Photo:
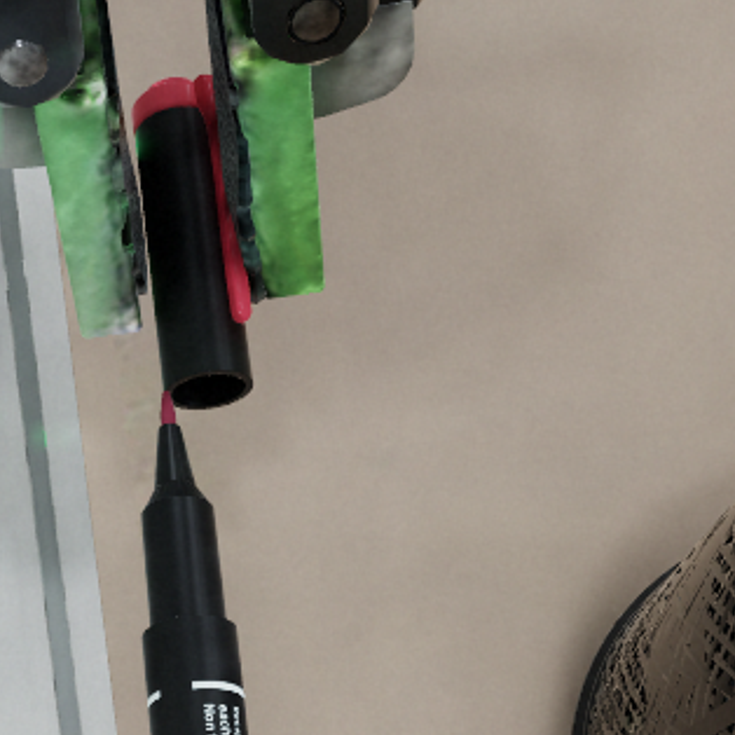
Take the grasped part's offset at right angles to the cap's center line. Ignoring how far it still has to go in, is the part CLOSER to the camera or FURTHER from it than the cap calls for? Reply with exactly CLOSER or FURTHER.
CLOSER
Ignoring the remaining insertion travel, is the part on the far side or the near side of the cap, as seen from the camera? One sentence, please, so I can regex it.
It is on the near side.
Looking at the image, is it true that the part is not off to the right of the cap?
Yes
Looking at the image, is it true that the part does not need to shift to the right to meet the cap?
No
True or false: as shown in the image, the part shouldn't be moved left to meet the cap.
True
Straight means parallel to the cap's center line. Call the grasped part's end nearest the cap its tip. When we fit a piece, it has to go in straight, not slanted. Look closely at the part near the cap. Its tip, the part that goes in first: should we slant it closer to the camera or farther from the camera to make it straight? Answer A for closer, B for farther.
A
